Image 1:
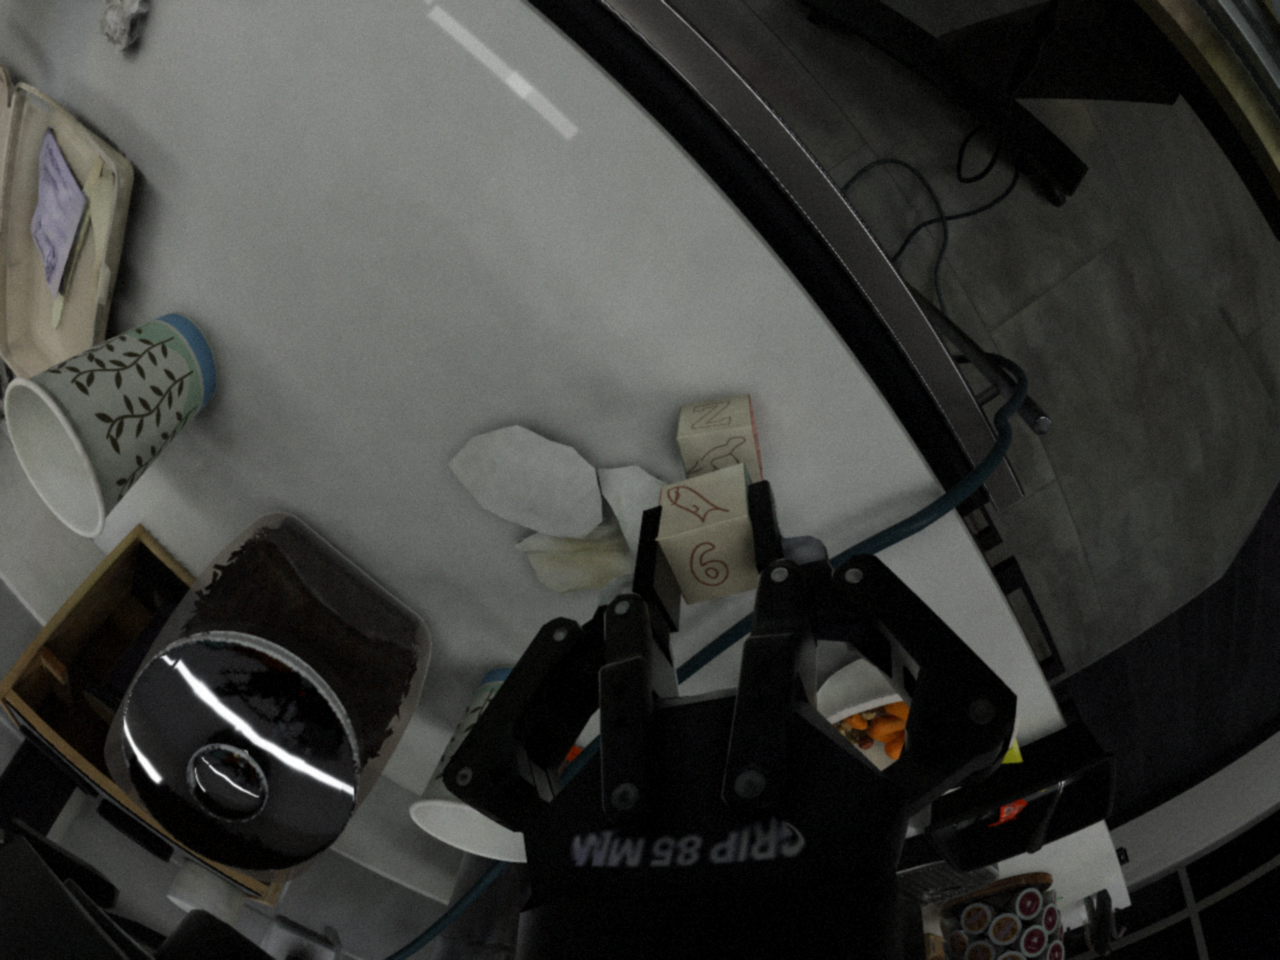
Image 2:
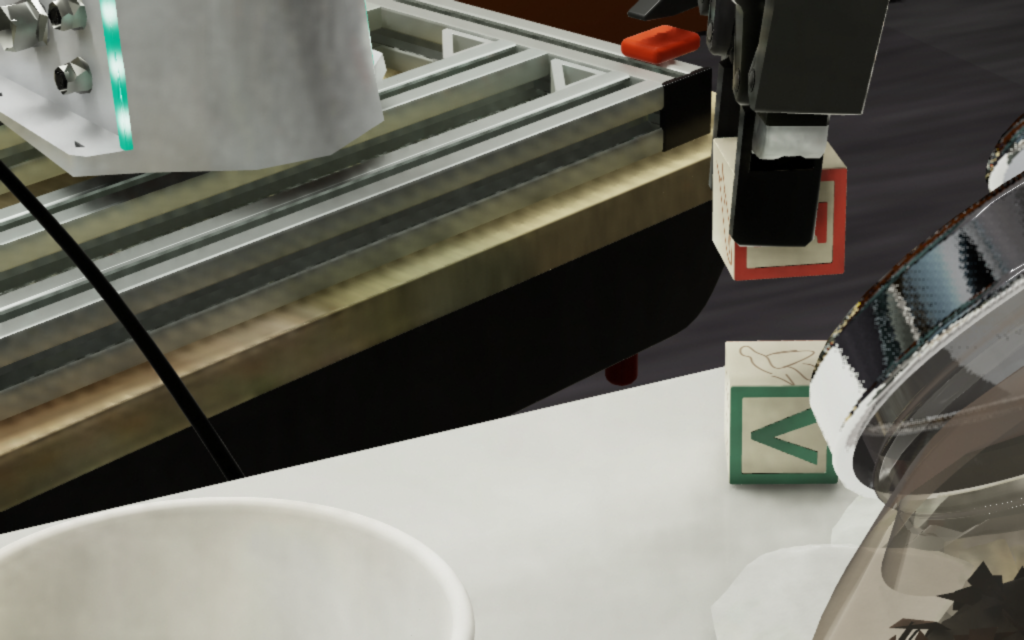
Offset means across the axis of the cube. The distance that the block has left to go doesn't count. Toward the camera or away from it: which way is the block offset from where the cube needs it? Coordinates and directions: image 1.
Toward

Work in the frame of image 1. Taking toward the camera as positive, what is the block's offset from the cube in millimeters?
1.6 mm

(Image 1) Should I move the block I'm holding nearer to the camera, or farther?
I should move it farther.

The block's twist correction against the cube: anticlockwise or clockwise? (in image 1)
The twist correction is clockwise.

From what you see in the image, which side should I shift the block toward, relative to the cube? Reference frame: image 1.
The right

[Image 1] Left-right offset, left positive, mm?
1.6 mm
